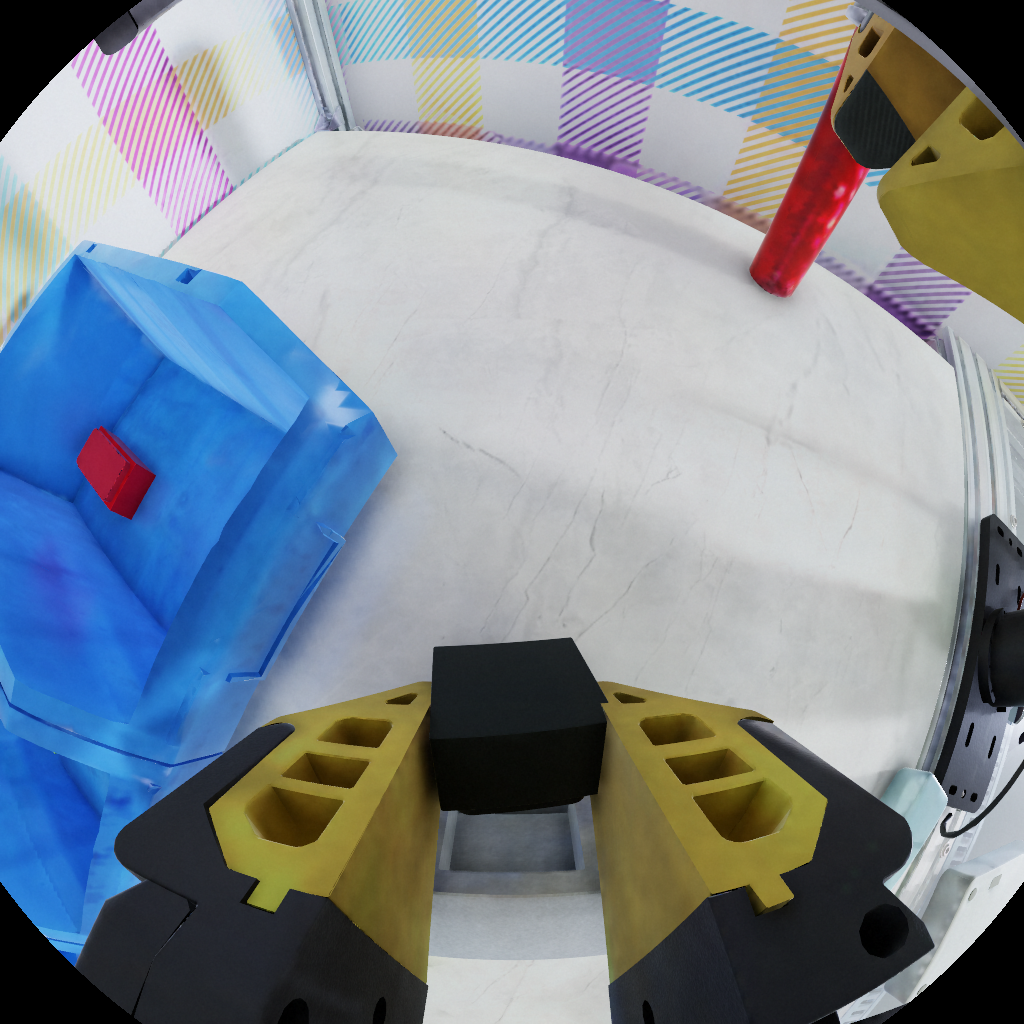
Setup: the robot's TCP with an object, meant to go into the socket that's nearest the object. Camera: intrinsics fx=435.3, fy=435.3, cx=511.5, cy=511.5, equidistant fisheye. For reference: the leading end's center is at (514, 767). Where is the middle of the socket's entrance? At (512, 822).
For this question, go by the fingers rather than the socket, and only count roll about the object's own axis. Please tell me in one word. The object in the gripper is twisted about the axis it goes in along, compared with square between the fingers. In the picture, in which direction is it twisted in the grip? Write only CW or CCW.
CCW

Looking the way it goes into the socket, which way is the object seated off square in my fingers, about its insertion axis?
Counterclockwise

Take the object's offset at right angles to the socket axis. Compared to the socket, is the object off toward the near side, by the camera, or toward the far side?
Toward the near side, 1.9 mm.

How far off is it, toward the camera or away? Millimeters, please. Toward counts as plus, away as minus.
+1.9 mm

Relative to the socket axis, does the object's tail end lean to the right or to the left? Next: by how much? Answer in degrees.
0°

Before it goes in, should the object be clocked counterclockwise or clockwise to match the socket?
clockwise

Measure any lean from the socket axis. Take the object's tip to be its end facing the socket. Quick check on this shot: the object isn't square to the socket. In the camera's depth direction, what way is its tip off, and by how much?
Away from the camera, 4°

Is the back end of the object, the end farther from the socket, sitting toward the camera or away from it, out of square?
Toward the camera

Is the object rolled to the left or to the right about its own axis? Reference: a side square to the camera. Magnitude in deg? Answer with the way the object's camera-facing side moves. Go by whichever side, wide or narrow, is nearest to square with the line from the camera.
Right, 8°

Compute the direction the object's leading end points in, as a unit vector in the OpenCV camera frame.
[0.01, 0.98, 0.20]

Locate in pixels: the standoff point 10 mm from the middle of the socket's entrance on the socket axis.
(511, 796)

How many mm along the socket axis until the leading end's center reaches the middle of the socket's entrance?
21.5 mm

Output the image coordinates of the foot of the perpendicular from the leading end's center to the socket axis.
(511, 762)

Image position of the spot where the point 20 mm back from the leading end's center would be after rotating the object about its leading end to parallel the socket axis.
(513, 694)
